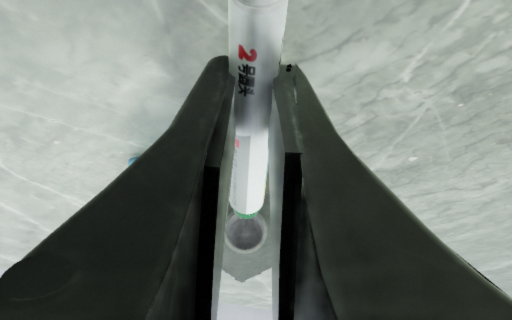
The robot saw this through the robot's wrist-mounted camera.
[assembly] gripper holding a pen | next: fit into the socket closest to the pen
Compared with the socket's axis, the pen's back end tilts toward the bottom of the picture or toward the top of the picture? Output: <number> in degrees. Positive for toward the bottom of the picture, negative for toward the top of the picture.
-15

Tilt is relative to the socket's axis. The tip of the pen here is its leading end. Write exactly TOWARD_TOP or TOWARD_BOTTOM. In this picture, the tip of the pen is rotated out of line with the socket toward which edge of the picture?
TOWARD_BOTTOM

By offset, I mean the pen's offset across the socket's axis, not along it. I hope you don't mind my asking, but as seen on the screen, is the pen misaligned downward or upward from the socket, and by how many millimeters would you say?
Upward, 7 mm

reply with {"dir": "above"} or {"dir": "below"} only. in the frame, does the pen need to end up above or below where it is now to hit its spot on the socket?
{"dir": "below"}

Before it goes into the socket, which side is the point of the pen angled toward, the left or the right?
It's angled toward the left.

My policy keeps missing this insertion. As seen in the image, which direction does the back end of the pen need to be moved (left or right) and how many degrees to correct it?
Left, 2 degrees
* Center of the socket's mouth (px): [244, 230]
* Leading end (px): [246, 206]
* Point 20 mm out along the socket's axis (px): [244, 226]
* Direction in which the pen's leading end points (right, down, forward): [-0.04, 0.44, 0.90]

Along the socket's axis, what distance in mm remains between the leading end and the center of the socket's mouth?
Hard to tell when looking along the axis: probably 0 to 16 mm. A look from the side would settle it.
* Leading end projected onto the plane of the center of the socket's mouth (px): [246, 209]
